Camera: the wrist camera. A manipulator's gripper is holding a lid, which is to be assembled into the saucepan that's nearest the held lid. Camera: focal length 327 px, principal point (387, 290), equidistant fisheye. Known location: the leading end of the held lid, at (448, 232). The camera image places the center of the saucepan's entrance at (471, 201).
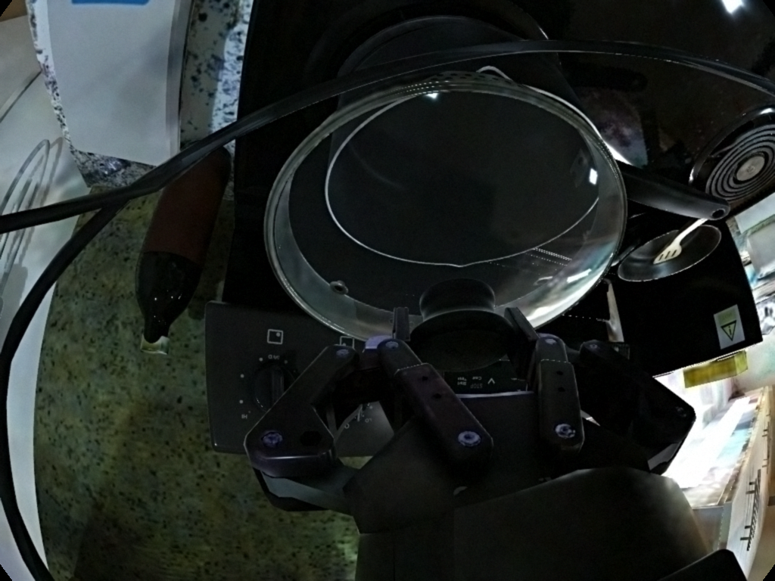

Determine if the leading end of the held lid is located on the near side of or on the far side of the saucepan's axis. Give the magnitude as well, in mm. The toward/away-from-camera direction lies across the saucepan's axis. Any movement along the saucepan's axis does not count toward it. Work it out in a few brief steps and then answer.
Leading end at (448, 232), saucepan at (471, 201)
Gap along the axis ≈ 35.6 mm
Pushed straight in, it lands at (441, 187)
Its miss has a component of 18.7 px to the near side
Scale that way ≈ 0.87 px/mm
Offset = 18.7 / 0.87 = 21.5 mm
So: 21.5 mm to the near side
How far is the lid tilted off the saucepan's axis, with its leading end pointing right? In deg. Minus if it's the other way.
-1
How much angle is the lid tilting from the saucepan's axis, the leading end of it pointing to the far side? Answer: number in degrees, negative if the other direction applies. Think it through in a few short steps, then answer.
If it were straight, the lid would be seen about 59° from end-on
It's seen about 44° from end-on
Its tail end leans 59 - 44 = 15° to the near side, so its leading end points to the far side
So: +15
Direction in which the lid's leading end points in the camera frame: [0.03, -0.81, 0.59]
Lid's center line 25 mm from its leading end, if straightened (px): (452, 269)
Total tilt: 15 degrees
